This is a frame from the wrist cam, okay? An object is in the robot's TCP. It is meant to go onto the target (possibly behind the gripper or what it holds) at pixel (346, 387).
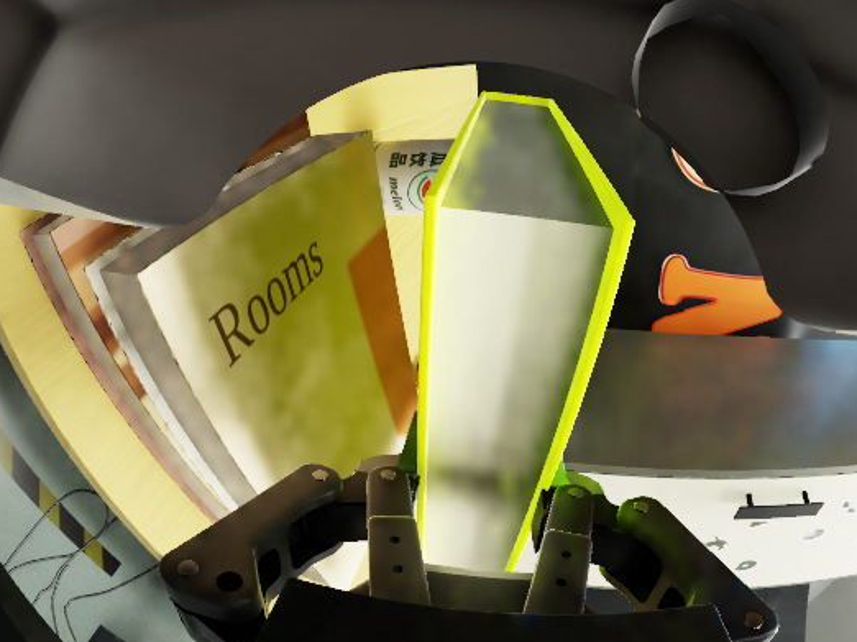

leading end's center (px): x=447, y=368
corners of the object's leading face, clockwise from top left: x=481, y=90, x=452, y=406, x=418, y=618, x=423, y=195
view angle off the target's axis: 62°
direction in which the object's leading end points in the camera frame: [-0.99, -0.12, 0.04]
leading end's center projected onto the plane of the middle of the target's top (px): x=342, y=353
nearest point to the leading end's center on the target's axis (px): x=447, y=404

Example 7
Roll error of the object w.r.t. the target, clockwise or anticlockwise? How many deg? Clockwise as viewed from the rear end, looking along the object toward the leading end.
clockwise, 1°

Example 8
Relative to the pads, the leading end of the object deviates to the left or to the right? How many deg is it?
left, 90°

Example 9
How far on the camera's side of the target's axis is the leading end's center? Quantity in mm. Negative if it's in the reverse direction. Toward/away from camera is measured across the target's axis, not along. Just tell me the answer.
10.1

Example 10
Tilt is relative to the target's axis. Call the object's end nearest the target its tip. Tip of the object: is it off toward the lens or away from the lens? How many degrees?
Toward the lens, 13°

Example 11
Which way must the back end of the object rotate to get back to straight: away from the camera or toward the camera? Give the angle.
Toward the camera, 13°
